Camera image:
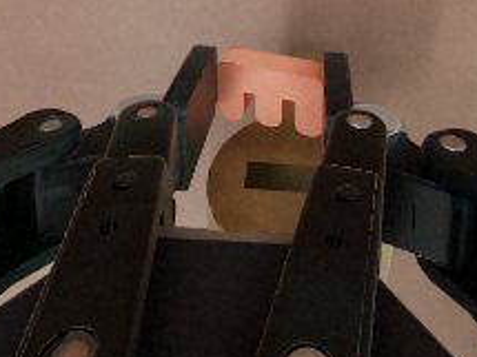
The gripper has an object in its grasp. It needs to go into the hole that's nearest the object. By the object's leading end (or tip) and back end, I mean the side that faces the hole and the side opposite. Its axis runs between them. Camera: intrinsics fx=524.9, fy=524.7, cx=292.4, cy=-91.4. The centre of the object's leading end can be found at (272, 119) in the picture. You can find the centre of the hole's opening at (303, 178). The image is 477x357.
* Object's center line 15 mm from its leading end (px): (273, 77)
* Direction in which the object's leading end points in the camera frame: [-0.05, 0.94, 0.34]
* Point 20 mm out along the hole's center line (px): (307, 123)
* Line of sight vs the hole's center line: 44°
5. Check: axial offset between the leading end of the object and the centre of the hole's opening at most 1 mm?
No
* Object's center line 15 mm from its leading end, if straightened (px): (274, 77)
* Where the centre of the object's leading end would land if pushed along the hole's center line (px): (270, 152)
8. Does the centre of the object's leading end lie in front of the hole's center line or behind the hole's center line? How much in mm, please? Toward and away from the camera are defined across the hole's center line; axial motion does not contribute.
9 mm behind
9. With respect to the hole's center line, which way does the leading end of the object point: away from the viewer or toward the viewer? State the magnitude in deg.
1° away
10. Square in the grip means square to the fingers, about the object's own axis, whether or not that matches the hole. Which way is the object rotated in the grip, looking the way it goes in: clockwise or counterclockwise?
clockwise
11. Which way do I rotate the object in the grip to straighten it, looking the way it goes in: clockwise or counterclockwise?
counterclockwise
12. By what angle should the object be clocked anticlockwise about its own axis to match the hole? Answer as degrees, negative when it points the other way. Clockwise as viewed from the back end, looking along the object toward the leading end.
+12
